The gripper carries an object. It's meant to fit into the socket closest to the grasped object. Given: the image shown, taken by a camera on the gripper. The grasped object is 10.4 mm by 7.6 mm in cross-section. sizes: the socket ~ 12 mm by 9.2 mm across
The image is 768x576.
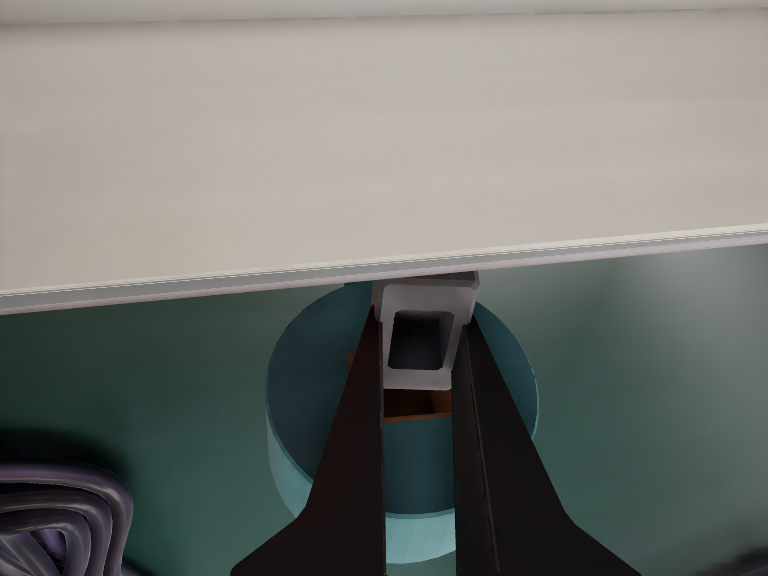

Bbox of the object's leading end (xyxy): [366, 339, 453, 393]
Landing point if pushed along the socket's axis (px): (402, 397)

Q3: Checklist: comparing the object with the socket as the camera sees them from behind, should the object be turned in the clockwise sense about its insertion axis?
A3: No

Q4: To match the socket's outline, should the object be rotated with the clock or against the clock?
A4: against
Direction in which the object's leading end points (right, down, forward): [-0.08, 0.66, 0.75]

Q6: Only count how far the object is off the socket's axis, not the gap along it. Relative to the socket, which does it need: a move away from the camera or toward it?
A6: away

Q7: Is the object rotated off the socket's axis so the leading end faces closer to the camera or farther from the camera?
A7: Closer
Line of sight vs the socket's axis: 31 degrees
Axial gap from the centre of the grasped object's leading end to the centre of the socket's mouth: 7.7 mm

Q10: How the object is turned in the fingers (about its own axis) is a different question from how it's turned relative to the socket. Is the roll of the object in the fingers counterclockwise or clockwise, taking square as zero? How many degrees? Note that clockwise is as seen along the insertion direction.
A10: 1 degree counterclockwise
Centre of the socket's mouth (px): (403, 384)
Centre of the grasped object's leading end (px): (409, 365)

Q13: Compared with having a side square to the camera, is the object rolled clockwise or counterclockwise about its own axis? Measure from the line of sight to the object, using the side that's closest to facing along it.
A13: Counterclockwise
